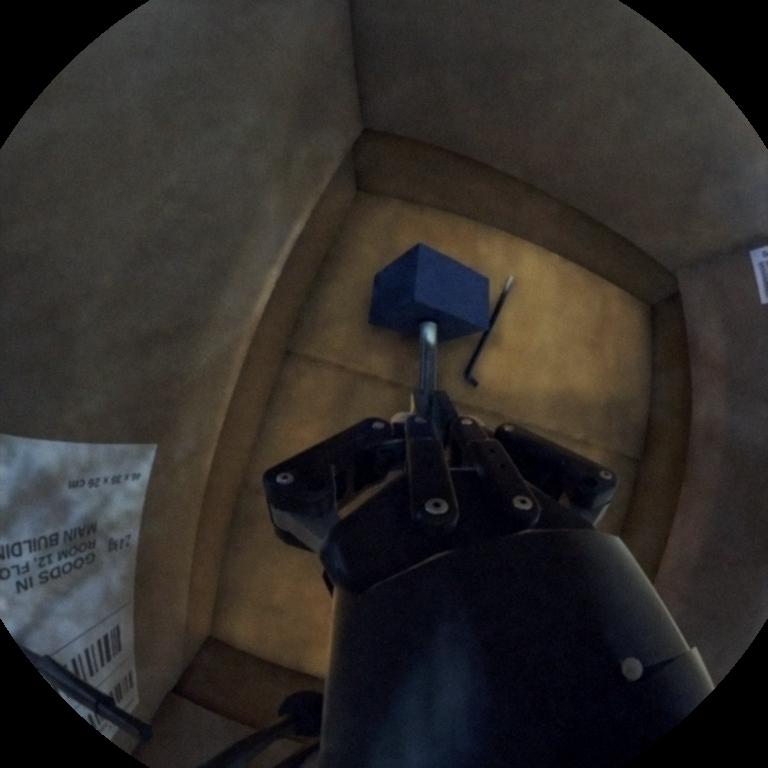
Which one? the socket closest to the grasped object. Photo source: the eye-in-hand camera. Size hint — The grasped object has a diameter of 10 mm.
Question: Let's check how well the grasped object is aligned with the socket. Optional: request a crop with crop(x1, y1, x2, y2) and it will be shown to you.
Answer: crop(360, 280, 460, 380)
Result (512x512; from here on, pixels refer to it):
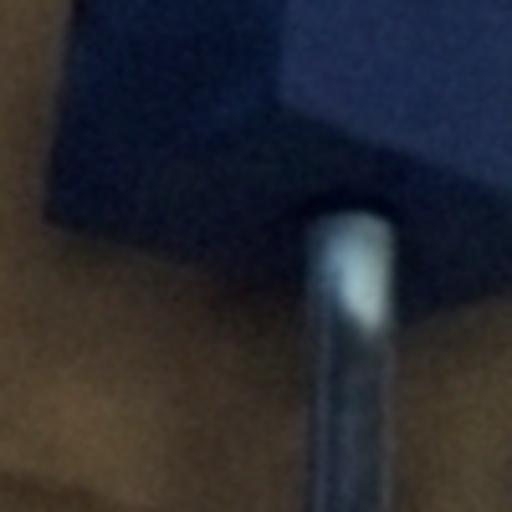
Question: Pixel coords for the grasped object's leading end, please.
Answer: [350, 227]
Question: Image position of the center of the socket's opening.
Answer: [352, 213]
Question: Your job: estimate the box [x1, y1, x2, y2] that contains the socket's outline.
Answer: [294, 191, 410, 234]
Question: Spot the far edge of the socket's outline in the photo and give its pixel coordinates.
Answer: [351, 233]
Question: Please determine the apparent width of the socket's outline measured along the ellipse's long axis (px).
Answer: 117
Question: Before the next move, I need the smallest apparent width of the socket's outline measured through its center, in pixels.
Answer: 41
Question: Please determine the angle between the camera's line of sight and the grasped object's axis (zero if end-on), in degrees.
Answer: 69.6
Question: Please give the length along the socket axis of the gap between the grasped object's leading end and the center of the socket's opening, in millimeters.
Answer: 1.1
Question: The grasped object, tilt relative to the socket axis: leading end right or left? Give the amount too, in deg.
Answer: 3.5 degrees left
